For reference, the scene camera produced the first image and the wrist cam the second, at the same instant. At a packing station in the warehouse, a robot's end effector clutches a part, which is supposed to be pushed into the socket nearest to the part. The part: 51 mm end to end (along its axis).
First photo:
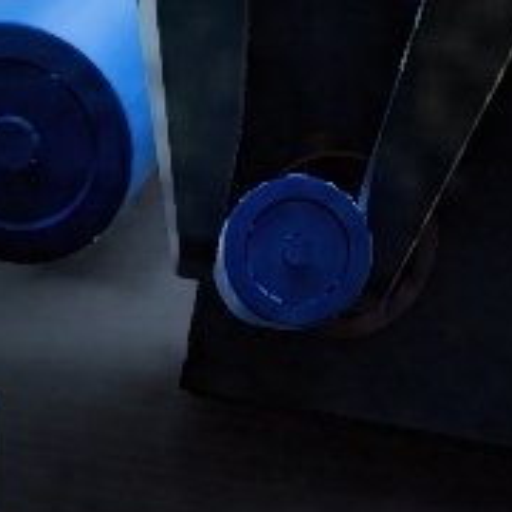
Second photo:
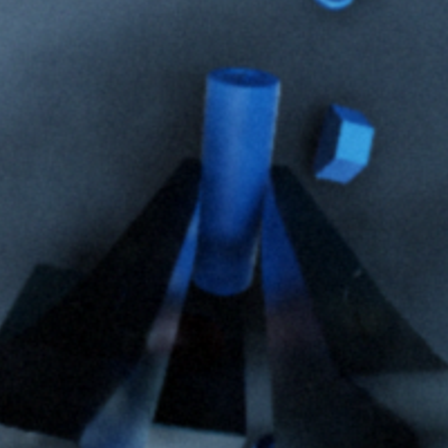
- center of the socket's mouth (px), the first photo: (335,235)
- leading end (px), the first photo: (278,264)
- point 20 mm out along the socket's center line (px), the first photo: (331,232)
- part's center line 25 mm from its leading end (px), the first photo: (287,258)
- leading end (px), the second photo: (221,279)
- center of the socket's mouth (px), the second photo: (188,338)
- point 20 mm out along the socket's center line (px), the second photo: (200,278)
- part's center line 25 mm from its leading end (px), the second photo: (232,189)
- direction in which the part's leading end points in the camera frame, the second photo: [-0.02, 0.93, 0.37]
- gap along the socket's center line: 17.2 mm
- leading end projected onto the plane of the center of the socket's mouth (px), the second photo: (209,329)
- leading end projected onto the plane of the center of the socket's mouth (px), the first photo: (283,265)
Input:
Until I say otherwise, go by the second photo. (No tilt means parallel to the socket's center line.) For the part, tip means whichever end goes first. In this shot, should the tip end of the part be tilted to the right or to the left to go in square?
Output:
It should be tilted to the left.
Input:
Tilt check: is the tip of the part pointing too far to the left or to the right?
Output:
right
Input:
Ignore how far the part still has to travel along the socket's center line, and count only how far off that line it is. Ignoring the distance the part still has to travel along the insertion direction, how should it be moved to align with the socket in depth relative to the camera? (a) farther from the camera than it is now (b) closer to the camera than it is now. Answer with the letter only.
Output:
b
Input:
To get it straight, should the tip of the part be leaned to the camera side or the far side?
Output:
Lean it 2° to the camera side.
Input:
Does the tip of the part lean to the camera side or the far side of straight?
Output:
It leans to the far side, by 2°.
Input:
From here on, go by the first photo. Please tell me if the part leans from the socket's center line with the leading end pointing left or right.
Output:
left
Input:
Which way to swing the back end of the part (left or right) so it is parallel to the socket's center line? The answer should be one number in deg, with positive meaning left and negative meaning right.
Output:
4
